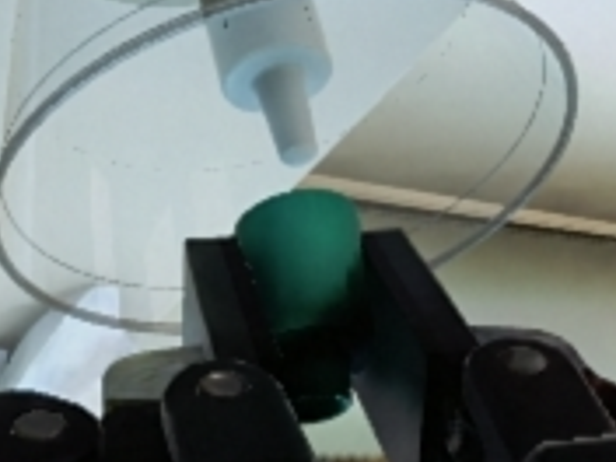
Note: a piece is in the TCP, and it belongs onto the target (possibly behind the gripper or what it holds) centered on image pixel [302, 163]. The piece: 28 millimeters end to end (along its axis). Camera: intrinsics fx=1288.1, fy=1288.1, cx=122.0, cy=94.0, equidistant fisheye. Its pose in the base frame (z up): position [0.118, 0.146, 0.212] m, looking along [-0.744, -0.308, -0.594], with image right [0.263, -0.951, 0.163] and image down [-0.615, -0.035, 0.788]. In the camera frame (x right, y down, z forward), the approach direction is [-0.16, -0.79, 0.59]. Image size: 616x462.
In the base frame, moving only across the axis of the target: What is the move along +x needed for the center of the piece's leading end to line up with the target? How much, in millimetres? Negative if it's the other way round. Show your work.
Move right ≈ 3.2 mm, along [0.51, -0.86, 0.00]
Move to the far side ≈ 10.1 mm, along [-0.86, -0.51, 0.00]
x: 3.2 × 0.51 + 10.1 × -0.86 = -7.1 mm
So: -7.1
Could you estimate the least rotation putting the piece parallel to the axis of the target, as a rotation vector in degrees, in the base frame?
[8, 2, 0]
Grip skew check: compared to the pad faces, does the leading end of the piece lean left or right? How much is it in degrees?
Right, 2°
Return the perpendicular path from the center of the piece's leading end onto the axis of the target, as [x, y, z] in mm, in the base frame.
[-7.1, -7.9, 0.0]
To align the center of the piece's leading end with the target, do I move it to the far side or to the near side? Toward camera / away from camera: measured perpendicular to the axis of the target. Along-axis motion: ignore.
Far side
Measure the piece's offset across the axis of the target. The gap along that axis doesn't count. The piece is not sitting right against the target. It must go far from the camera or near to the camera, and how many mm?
Far from the camera, by 10.1 mm.
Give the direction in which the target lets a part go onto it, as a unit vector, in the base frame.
[0.00, 0.00, -1.00]
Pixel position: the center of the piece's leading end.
[294, 220]
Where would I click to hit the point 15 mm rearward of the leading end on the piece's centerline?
[304, 320]
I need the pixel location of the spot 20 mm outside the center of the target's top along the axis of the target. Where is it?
[336, 280]
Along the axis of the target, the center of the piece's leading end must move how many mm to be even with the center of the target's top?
14.7 mm
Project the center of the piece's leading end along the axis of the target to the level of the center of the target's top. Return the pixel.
[270, 132]
